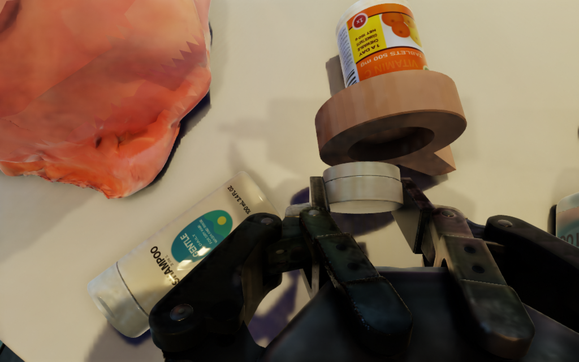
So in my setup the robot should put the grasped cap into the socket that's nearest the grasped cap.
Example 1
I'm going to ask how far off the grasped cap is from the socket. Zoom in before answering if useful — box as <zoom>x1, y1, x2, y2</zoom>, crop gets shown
<zoom>230, 80, 480, 330</zoom>
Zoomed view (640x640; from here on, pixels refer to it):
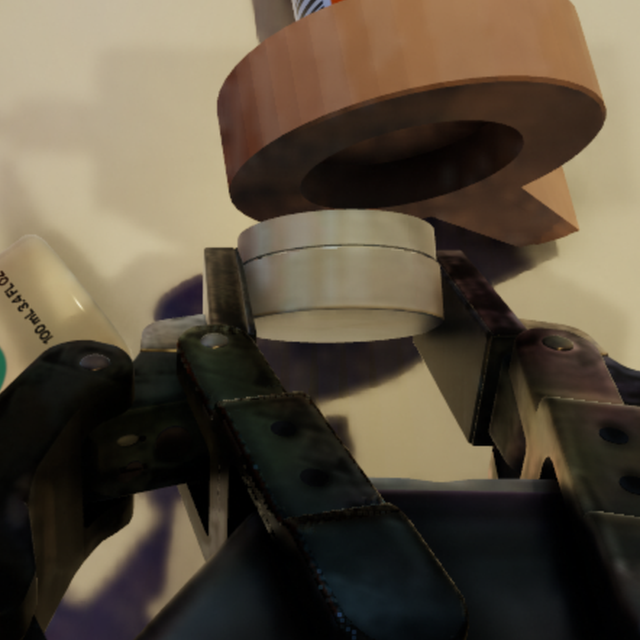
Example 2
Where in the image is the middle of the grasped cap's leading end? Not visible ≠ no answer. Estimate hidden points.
(333, 238)
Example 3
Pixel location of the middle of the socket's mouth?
(408, 170)
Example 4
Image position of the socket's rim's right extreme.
(523, 145)
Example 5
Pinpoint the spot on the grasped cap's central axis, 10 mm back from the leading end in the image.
(335, 288)
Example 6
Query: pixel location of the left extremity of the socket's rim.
(301, 193)
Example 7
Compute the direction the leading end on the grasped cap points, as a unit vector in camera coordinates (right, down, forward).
[0.01, -0.97, 0.25]
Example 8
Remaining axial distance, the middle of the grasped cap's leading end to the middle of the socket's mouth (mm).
12 mm
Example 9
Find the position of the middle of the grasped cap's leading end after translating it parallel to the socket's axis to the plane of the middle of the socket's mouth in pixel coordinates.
(323, 184)
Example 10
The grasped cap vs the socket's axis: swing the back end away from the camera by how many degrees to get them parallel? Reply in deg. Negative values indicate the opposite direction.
0
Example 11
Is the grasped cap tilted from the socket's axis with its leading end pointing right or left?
right
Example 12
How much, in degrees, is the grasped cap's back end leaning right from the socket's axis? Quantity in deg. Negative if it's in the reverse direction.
-8
